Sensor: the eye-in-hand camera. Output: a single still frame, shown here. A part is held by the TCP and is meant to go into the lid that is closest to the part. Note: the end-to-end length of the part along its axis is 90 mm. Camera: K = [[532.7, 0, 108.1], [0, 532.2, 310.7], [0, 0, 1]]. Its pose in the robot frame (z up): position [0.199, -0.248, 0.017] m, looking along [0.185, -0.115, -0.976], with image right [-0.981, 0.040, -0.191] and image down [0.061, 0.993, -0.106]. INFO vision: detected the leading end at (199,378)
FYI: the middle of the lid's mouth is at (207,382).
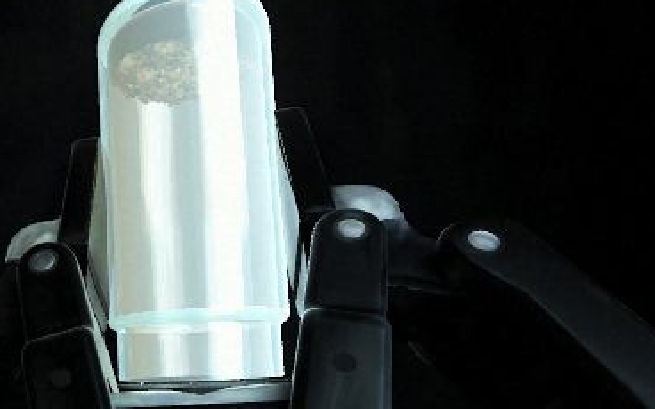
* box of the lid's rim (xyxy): [123, 378, 295, 385]
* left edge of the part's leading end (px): (120,380)
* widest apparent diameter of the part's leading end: 164 px
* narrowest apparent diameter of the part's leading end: 7 px
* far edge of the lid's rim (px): (207,380)
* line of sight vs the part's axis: 87.7°
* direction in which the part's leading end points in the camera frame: [0.04, 0.99, -0.09]
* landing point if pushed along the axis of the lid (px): (199,382)
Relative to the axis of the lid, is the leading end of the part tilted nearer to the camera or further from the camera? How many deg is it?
1.7° further
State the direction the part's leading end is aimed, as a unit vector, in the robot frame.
[0.00, 1.00, -0.02]
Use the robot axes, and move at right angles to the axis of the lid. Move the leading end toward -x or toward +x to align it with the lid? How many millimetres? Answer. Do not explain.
1.9 mm -x
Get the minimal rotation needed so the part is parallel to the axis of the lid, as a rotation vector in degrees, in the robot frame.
[2, 0, 0]
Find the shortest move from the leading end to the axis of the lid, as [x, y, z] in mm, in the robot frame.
[-1.9, 0.0, -1.7]
